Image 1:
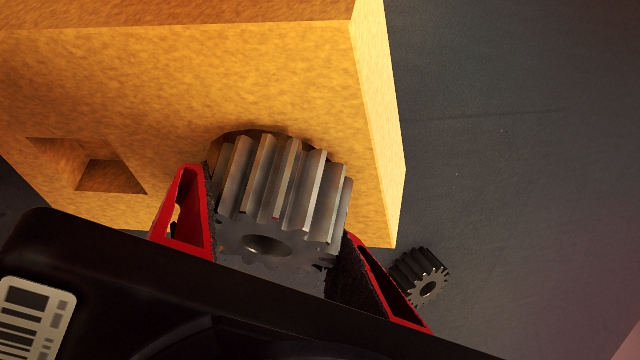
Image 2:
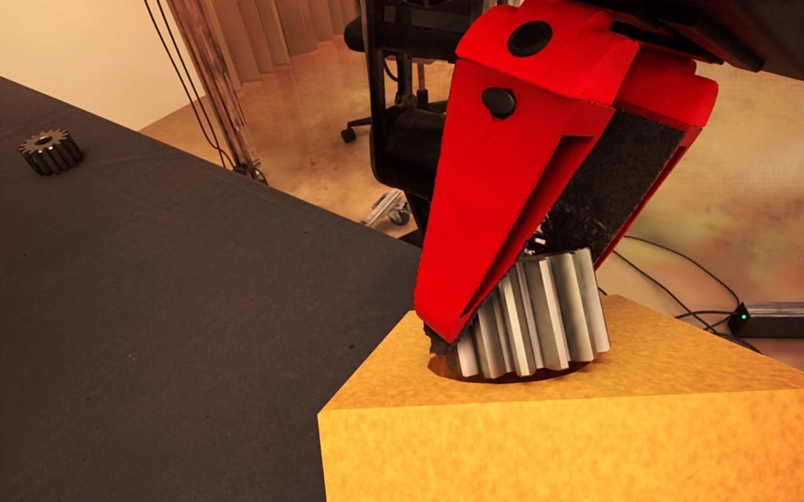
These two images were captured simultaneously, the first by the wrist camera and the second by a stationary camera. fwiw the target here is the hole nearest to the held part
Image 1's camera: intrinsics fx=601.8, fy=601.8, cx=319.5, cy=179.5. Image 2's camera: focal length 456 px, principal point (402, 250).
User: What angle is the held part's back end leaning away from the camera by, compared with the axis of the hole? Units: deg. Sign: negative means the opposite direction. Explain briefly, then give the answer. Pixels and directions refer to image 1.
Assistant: If it were straight, the held part would be seen about 56° from end-on
It's seen about 62° from end-on
Its back end leans 62 - 56 = 6° away from the camera, so its leading end points toward the camera
Final answer: 6

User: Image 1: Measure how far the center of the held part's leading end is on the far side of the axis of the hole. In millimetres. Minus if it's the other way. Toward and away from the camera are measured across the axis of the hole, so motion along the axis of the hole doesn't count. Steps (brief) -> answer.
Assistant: Image 1: leading end at (285, 171), hole at (272, 174)
Image 2: leading end at (526, 354), hole at (505, 358)
Let g be the gap along the axis, d the offset away from image 1's camera, and s the offset to the right in image 1
s ≈ 3.6 mm
In image 1 it looks -2.0 mm out along the axis: 0.84 g + 0.54 d - 0.01 s = -2.0
In image 2 it looks 5.5 mm across the axis (right is positive): -0.93 d - 0.36 s = 5.5
Solving: g = 2.4 mm, d = -7.3 mm
Final answer: -7.3

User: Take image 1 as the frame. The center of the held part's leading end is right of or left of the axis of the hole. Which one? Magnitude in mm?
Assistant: 3.6 mm right
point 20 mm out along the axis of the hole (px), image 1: (257, 227)
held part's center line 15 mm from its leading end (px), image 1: (274, 214)
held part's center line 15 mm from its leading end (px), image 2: (515, 299)
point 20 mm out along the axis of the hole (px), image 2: (498, 288)
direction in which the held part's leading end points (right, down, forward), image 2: [0.20, 0.98, -0.04]
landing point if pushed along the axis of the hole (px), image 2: (527, 363)
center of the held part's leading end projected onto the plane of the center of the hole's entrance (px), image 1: (287, 165)

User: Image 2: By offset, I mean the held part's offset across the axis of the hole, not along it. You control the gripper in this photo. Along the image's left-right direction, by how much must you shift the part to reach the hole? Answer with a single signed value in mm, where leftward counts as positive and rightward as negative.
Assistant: +5.6 mm

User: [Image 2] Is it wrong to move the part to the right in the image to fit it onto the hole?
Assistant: Yes
